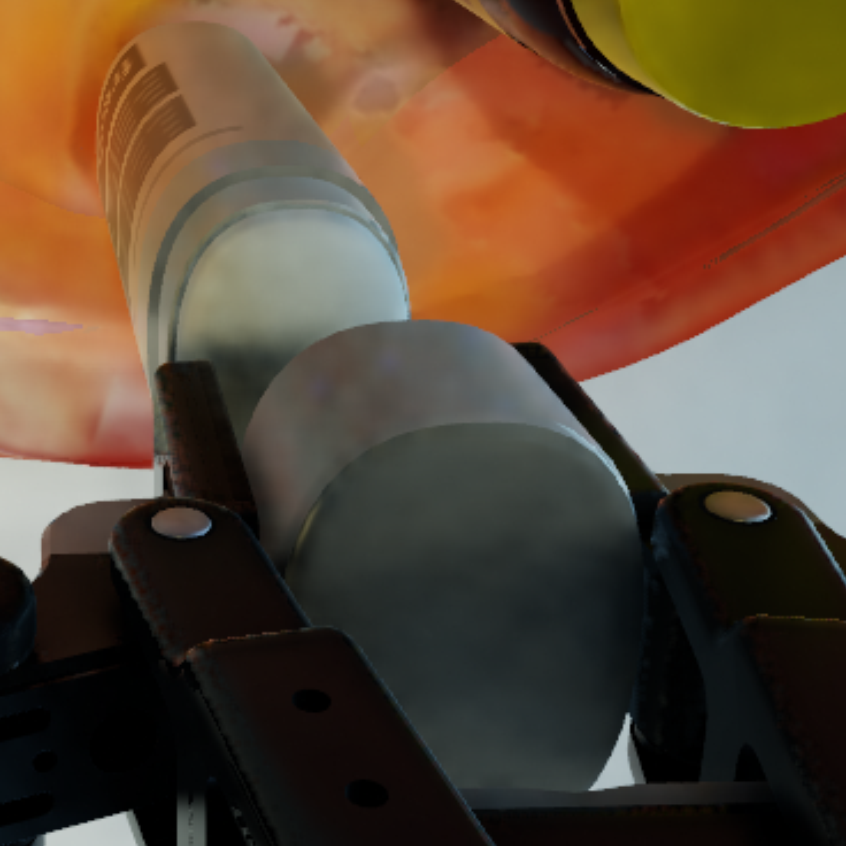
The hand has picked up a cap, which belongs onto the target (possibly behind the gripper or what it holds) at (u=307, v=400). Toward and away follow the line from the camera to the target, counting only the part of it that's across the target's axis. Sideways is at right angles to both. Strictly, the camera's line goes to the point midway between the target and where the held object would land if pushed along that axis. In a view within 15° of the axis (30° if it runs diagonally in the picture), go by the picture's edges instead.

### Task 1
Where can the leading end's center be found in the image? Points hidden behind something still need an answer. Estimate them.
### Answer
(394, 528)
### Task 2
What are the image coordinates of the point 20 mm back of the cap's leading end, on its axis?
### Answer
(455, 647)
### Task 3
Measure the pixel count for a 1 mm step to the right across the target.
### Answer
9.0
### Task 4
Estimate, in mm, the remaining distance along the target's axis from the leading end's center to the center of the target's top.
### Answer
25.1 mm
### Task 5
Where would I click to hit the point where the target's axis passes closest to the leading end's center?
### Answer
(361, 514)
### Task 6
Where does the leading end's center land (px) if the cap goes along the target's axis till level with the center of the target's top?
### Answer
(335, 413)
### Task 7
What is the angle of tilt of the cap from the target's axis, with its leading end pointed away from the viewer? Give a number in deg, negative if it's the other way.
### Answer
1
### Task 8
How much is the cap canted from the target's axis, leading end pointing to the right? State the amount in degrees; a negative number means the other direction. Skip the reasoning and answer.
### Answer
0
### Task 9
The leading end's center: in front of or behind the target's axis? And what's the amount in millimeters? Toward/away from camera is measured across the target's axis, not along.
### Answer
Behind, 3.0 mm
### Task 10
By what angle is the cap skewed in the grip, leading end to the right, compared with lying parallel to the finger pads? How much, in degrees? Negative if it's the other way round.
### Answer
-2
